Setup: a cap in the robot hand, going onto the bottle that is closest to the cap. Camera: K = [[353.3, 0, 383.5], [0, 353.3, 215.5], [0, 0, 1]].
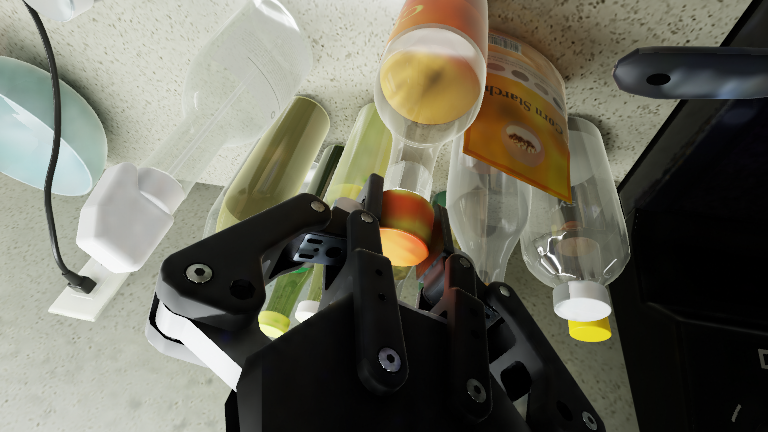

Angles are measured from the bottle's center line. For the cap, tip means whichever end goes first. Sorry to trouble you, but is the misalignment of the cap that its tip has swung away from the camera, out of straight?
No

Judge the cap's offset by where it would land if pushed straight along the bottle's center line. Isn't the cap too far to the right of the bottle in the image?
Yes

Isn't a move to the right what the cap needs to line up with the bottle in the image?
No
